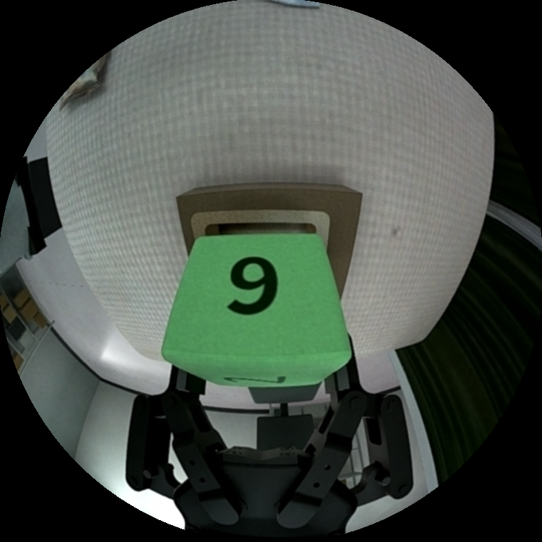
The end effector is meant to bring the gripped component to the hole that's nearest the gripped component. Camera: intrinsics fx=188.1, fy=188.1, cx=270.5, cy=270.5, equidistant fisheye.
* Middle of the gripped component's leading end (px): (262, 272)
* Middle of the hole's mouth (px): (262, 269)
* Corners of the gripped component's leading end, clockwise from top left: (196, 235), (322, 230), (308, 298), (222, 300)
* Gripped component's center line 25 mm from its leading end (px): (261, 303)
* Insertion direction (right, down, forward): [-0.02, -0.55, 0.83]
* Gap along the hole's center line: 12.0 mm
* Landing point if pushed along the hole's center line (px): (262, 263)
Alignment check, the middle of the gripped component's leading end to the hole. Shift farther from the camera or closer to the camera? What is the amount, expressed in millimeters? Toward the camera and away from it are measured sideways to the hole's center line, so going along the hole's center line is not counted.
5.5 mm farther
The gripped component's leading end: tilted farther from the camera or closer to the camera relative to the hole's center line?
Closer
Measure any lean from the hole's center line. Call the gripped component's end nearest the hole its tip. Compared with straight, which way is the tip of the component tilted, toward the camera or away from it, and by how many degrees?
Toward the camera, 15.7°
